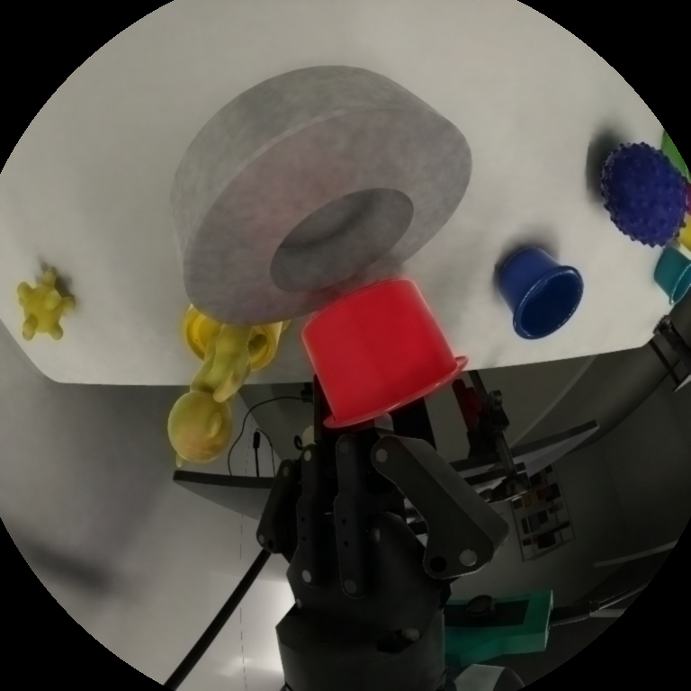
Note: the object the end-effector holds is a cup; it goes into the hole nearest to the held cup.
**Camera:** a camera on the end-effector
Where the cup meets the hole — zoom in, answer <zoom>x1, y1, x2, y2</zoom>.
<zoom>150, 150, 530, 530</zoom>
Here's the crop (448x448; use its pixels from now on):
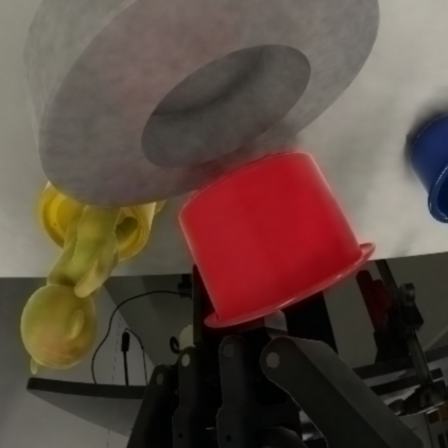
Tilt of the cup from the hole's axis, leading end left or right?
Right
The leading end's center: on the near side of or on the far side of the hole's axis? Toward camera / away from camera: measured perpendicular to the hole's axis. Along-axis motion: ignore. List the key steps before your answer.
Leading end at [244, 184], hole at [230, 114]
Gap along the axis ≈ 15.5 mm
Pushed straight in, it lands at [225, 152]
Its miss has a component of 29.7 px to the far side
Scale that way ≈ 1.1 px/mm
Offset = 29.7 / 1.1 = 27.0 mm
=> Far side
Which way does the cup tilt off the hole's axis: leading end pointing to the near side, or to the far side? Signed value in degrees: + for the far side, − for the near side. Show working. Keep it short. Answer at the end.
If it were straight, the cup would be seen about 76° from end-on
It's seen about 77° from end-on
Its rear end leans 77 - 76 = 1° to the far side, so its leading end points to the near side
=> -1
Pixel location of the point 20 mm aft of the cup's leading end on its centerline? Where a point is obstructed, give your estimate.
[266, 231]
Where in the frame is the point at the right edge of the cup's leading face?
[307, 154]
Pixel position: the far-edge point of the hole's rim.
[245, 144]
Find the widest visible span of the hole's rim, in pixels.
190 px
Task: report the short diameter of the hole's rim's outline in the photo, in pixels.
89 px
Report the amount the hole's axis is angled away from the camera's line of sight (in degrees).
63°
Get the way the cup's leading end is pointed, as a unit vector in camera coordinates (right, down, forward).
[-0.41, -0.90, 0.11]
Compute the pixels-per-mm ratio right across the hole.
3.1
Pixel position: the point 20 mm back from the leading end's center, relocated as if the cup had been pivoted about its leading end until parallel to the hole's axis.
[269, 229]
